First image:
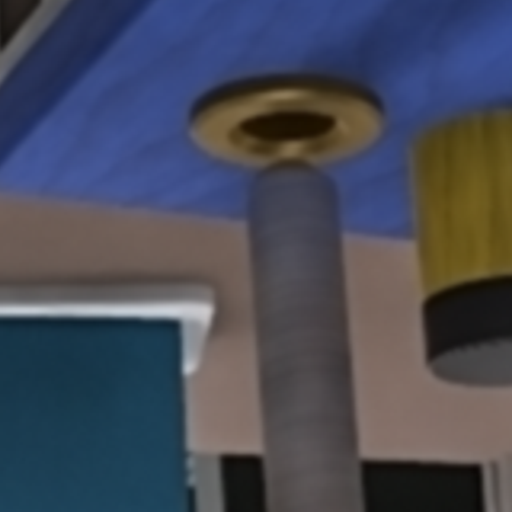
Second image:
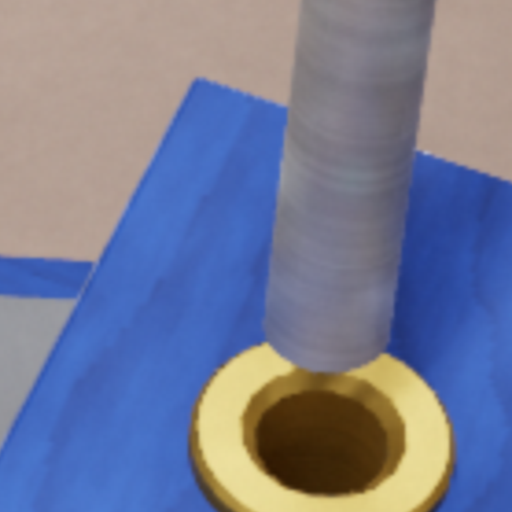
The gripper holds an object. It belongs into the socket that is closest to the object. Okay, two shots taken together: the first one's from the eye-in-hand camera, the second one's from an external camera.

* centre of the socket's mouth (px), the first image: [288, 134]
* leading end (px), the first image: [290, 171]
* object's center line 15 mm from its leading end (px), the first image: [302, 335]
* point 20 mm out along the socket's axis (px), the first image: [305, 358]
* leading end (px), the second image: [323, 350]
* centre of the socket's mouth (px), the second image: [323, 432]
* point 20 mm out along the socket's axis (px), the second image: [360, 224]
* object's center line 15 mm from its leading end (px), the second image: [346, 170]
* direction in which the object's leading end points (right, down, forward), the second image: [-0.06, 0.71, 0.70]
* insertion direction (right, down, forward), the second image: [-0.08, 0.62, 0.78]
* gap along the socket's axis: 4.5 mm
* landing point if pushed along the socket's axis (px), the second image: [315, 395]
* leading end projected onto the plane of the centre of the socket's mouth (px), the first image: [286, 121]

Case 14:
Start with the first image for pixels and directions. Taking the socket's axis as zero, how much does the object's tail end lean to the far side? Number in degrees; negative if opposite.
-7

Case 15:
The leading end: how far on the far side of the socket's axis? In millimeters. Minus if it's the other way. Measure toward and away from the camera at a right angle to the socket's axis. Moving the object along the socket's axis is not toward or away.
-3.1

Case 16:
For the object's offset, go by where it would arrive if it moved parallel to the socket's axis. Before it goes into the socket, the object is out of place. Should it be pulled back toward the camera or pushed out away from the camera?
Pushed out

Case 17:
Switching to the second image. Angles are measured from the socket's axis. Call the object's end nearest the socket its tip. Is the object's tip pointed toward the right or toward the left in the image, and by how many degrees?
Toward the right, 2°

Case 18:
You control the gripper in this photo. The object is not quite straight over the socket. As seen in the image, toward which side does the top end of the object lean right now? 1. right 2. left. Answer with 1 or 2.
2
